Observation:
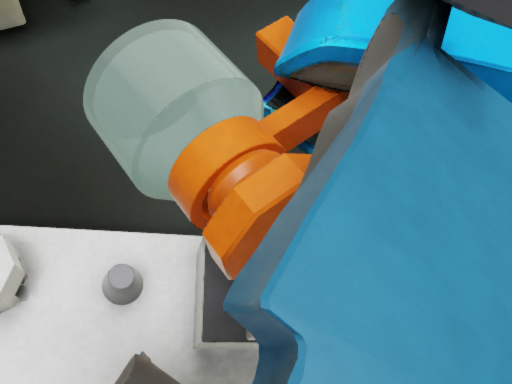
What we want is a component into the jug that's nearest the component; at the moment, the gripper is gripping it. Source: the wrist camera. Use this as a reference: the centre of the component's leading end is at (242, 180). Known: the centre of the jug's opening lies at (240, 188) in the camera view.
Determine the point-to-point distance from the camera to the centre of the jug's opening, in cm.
17.0 cm
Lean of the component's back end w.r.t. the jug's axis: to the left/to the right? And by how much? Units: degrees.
0°
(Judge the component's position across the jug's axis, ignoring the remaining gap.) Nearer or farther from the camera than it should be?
nearer
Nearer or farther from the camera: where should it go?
farther
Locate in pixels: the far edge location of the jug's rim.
(253, 203)
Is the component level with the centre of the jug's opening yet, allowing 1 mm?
Yes
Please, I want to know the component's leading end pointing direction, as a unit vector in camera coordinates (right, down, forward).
[-0.59, -0.69, 0.43]
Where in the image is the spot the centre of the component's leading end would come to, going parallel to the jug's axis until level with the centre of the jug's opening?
(241, 179)
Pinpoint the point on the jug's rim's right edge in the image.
(276, 158)
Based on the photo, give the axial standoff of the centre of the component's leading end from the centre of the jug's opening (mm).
0.6
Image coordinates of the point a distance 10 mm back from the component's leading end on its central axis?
(260, 201)
